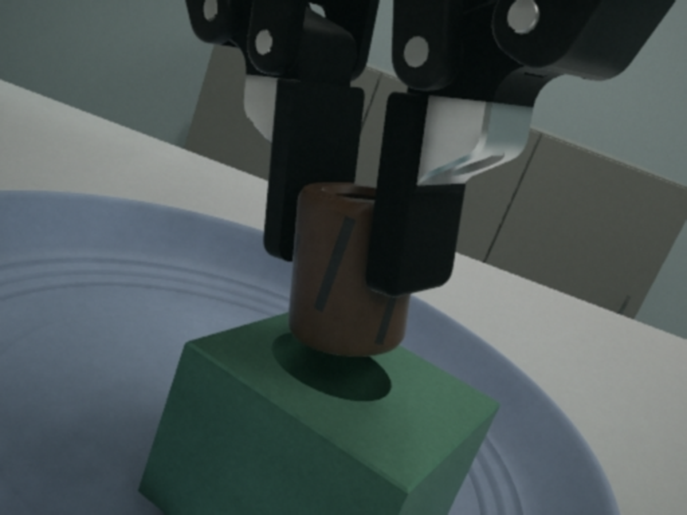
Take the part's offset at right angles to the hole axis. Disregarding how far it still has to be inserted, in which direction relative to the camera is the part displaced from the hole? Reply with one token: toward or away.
away

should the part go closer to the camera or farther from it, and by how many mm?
closer to the camera, 2 mm

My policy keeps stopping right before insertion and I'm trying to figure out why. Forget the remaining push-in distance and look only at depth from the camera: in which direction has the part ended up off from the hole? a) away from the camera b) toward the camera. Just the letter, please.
a

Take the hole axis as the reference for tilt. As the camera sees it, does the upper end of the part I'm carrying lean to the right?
No

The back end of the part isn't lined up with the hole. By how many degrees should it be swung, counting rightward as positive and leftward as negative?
+14.5°
